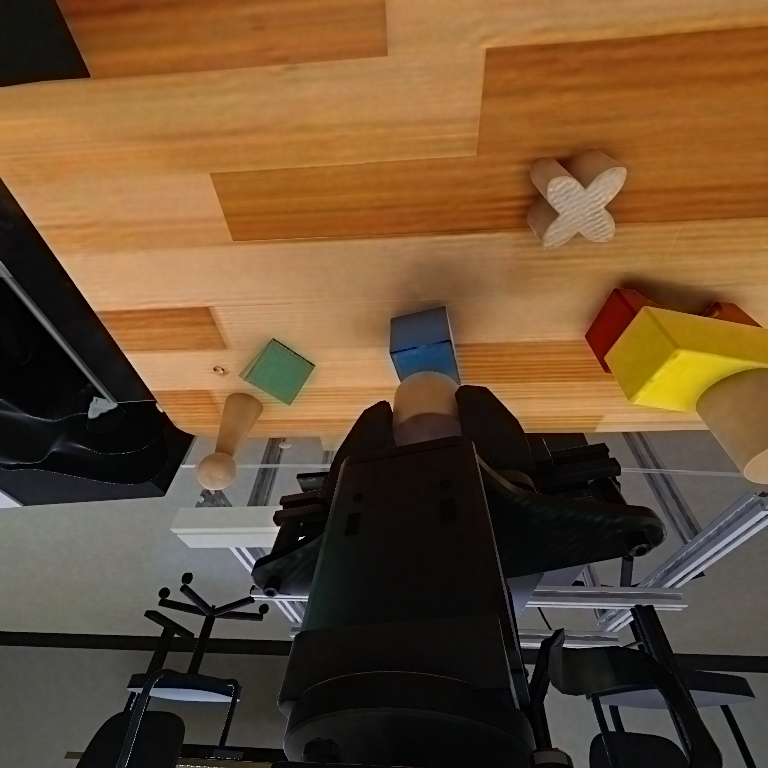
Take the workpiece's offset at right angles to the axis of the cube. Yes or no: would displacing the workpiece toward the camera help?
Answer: No

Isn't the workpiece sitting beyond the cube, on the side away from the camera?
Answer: No

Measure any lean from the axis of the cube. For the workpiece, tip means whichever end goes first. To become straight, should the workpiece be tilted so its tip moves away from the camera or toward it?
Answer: It should be tilted so its tip moves toward the camera.

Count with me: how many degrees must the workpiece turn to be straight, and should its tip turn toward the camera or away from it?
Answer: 14 degrees, toward the camera.

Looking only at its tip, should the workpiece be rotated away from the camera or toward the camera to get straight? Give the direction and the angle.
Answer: Toward the camera, 14°
